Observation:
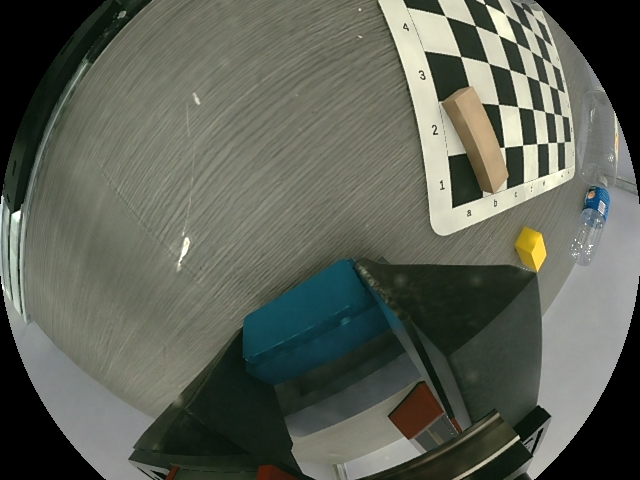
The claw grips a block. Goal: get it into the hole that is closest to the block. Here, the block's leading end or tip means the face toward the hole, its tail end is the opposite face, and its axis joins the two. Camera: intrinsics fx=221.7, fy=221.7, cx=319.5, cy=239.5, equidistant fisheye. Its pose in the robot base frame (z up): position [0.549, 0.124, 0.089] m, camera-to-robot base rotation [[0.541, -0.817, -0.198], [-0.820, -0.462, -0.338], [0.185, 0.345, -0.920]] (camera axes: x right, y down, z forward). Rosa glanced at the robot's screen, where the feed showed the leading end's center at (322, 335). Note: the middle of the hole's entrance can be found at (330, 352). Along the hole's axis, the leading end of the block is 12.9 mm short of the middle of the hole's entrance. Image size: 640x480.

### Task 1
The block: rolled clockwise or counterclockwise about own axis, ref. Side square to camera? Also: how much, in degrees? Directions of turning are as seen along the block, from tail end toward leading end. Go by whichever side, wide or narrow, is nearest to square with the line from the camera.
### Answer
23° clockwise

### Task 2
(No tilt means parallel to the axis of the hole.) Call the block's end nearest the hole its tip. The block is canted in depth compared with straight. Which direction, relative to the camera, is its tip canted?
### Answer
Away from the camera

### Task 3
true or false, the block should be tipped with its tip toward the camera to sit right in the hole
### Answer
true

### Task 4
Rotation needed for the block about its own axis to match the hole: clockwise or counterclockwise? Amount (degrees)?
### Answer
1° counterclockwise

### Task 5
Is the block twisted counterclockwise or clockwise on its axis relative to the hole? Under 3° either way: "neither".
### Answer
neither

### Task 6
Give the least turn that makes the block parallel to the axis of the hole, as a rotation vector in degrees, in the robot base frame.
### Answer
[-6, 2, 5]

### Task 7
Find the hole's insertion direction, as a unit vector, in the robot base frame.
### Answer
[-0.35, -0.94, 0.00]

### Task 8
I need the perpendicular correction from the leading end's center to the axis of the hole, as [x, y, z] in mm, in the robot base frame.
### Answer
[-4.2, 1.5, 1.2]

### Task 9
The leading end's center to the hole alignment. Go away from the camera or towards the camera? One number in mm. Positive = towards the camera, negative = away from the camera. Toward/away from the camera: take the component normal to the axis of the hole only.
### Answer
-0.9

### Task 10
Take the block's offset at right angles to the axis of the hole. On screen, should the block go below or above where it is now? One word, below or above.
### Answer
below

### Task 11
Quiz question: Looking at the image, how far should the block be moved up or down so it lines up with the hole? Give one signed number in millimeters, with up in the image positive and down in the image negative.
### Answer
-4.5 mm

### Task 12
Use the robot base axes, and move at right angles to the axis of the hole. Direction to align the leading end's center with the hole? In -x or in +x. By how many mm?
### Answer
4.2 mm -x

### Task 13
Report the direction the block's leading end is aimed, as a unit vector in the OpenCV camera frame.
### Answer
[0.48, 0.72, 0.50]

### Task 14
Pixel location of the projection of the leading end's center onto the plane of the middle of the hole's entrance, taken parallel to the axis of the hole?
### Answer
(336, 346)

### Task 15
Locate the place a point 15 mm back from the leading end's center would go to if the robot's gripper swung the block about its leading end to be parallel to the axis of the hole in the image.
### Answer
(302, 318)
